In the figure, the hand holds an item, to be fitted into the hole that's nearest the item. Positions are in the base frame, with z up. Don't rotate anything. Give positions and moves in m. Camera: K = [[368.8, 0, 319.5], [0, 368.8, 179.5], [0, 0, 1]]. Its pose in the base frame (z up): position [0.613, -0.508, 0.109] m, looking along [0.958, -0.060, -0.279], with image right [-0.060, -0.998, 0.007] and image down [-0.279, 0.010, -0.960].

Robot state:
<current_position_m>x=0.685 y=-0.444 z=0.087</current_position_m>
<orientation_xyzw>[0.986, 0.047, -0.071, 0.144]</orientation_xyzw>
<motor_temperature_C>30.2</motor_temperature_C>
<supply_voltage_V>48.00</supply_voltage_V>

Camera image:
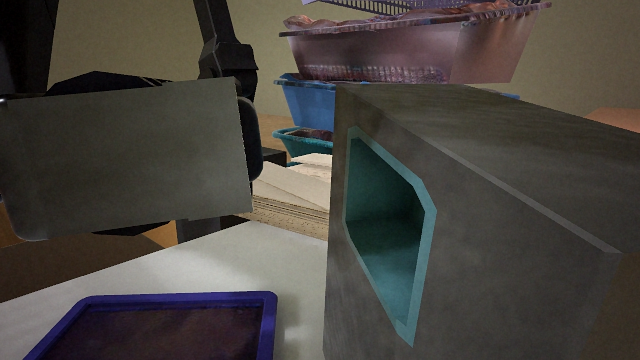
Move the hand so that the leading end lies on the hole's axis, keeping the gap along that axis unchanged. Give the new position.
x=0.681 y=-0.445 z=0.066
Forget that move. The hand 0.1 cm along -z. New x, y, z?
x=0.685 y=-0.444 z=0.086
